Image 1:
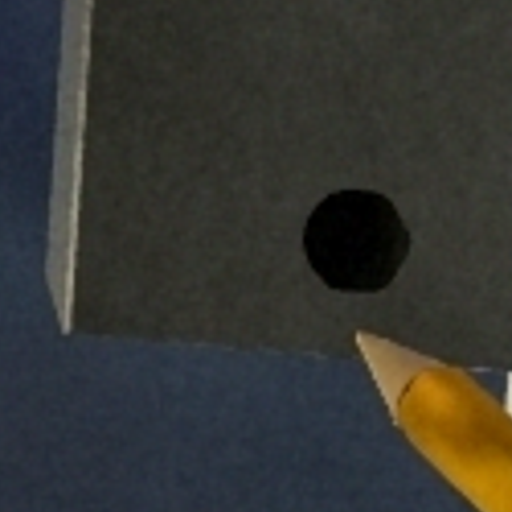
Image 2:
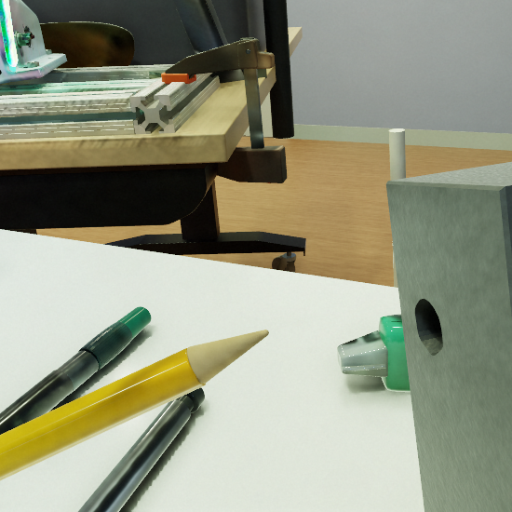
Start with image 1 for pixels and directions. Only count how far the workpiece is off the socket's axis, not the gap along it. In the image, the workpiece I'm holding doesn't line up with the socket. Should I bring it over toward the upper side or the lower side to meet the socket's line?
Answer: upper
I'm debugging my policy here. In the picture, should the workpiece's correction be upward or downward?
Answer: Upward
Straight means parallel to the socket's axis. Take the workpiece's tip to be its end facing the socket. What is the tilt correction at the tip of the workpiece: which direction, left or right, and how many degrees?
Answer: Right, 15°
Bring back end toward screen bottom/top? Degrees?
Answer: Toward screen top, 16°
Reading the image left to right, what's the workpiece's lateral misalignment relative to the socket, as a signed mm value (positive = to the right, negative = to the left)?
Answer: -4.5 mm
